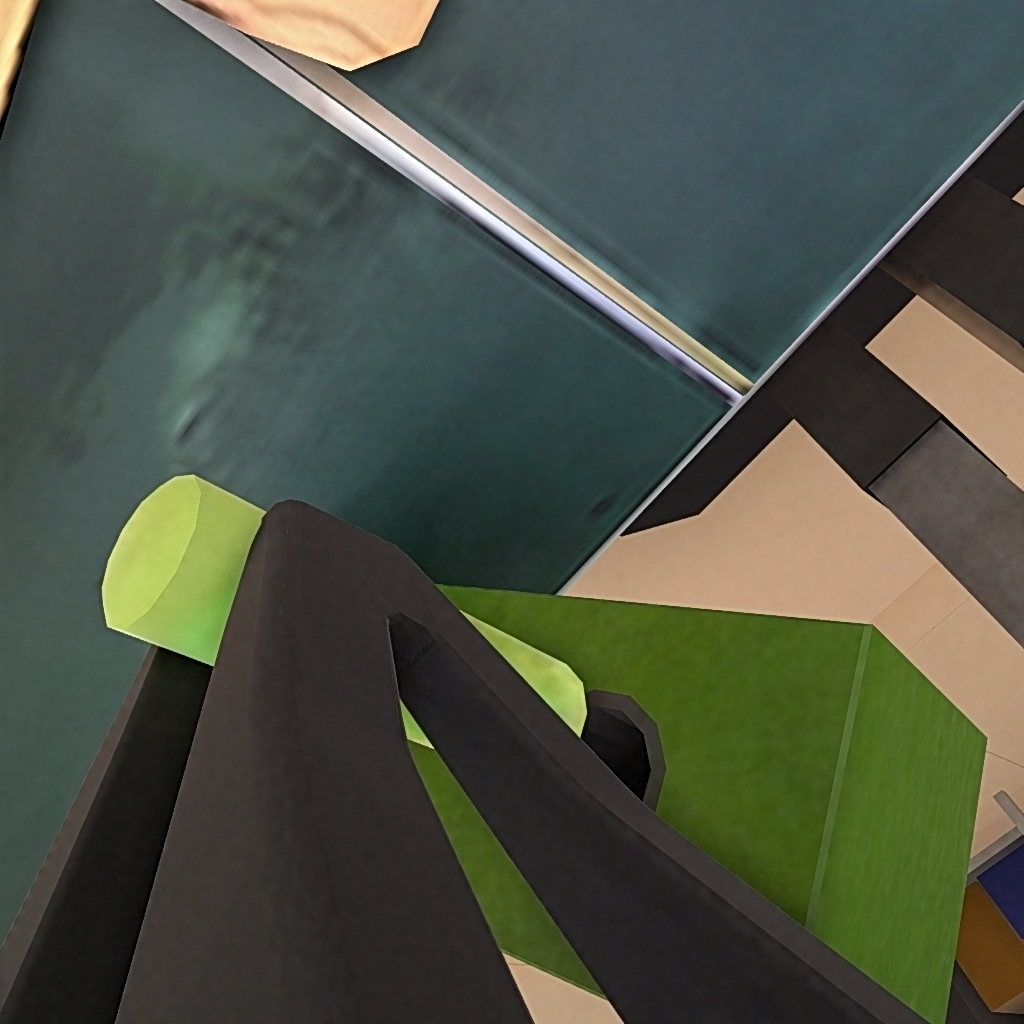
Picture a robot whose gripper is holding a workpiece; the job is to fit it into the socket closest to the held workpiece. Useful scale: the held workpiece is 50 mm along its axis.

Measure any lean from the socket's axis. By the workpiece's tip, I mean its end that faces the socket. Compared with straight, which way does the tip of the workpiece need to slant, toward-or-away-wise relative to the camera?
Away from the camera
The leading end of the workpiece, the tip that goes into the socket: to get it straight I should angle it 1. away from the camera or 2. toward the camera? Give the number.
1
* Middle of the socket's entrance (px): (588, 774)
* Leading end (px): (544, 723)
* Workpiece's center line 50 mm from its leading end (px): (139, 544)
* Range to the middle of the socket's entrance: 11.7 cm
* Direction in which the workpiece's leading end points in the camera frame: [0.67, 0.42, 0.60]
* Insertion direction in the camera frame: [0.61, 0.43, 0.66]
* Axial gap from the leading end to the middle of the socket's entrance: 11.1 mm
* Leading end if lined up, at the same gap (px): (533, 749)
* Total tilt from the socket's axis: 5°
